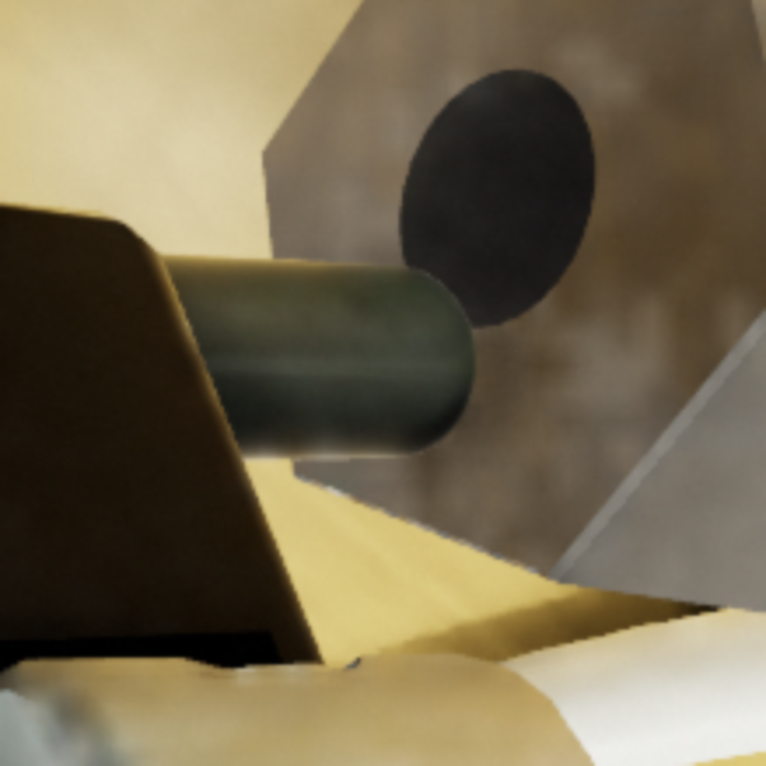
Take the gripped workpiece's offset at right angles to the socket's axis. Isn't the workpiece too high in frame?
No

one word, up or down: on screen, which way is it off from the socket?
down

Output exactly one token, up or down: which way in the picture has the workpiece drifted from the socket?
down

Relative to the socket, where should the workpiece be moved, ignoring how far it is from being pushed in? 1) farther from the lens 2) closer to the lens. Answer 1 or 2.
1

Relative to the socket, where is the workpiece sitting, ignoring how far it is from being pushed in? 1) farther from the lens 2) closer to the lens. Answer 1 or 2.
2

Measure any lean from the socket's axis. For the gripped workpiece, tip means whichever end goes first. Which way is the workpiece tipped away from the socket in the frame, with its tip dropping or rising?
rising
